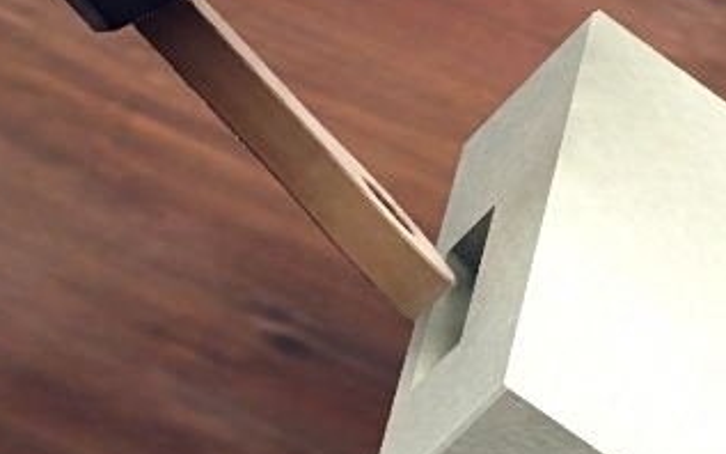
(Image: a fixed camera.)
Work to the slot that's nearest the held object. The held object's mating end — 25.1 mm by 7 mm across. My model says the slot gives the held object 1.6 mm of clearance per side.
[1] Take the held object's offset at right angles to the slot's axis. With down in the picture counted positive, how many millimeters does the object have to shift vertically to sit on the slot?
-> -2 mm

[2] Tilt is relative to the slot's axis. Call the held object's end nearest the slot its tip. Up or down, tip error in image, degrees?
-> Down 11.8°

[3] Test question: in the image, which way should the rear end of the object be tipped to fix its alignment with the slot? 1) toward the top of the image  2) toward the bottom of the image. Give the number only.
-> 2

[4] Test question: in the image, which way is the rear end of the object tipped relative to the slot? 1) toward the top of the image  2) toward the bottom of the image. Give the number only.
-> 1
